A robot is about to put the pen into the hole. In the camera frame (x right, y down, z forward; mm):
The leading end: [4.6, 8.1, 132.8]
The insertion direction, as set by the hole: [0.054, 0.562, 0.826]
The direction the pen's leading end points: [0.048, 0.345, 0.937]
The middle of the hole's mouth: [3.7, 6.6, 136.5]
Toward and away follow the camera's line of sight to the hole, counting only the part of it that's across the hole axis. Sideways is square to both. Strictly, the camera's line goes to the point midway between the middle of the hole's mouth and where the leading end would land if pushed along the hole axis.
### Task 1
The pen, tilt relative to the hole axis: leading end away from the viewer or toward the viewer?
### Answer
Away
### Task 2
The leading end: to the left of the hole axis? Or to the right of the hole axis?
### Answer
Right
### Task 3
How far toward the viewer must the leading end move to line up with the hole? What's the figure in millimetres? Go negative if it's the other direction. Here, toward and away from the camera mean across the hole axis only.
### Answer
-3.4
